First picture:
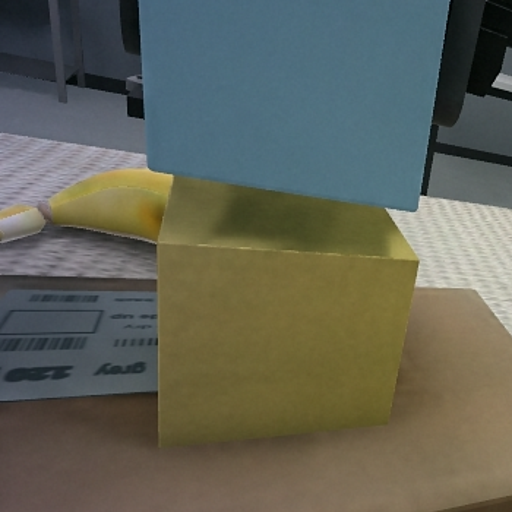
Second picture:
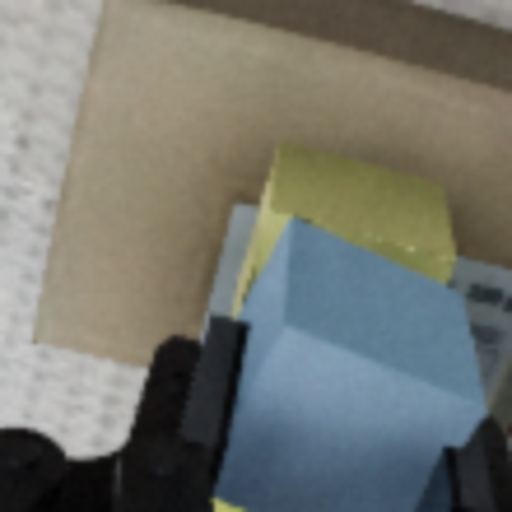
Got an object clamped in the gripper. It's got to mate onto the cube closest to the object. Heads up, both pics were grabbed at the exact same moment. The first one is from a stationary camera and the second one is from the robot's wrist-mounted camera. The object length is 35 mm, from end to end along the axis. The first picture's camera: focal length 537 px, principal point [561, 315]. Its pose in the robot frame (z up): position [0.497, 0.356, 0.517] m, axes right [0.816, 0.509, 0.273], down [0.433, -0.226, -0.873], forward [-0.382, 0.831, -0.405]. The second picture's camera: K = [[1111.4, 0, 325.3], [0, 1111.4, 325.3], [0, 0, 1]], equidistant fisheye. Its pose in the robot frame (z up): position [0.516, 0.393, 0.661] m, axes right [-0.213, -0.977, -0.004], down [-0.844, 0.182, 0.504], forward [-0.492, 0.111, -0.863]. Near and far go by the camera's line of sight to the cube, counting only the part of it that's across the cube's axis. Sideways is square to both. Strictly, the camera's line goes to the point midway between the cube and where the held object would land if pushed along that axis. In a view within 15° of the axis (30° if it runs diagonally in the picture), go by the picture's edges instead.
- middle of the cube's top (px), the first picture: [292, 211]
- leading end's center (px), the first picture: [303, 166]
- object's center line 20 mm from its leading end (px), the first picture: [312, 33]
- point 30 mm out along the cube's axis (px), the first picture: [306, 20]
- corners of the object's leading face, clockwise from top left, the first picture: [145, 172], [207, 126], [401, 163], [417, 214]
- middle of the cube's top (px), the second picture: [335, 316]
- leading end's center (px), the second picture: [334, 329]
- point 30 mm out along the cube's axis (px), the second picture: [336, 409]
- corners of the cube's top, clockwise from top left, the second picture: [268, 208], [457, 260], [396, 414], [220, 370]
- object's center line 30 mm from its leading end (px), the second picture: [335, 432]
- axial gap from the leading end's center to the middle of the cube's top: 8.5 mm
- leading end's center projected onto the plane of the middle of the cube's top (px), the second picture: [334, 306]
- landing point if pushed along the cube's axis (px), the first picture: [299, 215]

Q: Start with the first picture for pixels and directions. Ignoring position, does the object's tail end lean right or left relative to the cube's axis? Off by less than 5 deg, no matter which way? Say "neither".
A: neither

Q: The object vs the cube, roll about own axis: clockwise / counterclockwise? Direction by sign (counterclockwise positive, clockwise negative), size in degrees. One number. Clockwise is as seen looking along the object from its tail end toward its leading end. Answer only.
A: -10

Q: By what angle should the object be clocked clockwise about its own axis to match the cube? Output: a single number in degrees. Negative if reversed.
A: -10

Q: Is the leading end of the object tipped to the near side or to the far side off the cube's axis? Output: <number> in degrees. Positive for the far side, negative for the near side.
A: -1

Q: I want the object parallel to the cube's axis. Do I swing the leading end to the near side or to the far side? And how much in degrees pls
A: far side, 1 deg

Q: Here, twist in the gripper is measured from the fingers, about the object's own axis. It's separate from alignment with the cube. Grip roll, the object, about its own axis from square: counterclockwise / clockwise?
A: clockwise

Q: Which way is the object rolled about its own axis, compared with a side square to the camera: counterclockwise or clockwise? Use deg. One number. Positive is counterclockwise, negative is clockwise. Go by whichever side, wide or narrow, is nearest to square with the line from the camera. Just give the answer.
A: -3

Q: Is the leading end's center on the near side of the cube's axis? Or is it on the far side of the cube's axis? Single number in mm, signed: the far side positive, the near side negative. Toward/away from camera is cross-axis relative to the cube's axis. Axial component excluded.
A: -1.9

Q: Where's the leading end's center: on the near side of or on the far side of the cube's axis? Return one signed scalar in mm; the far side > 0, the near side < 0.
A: -1.9
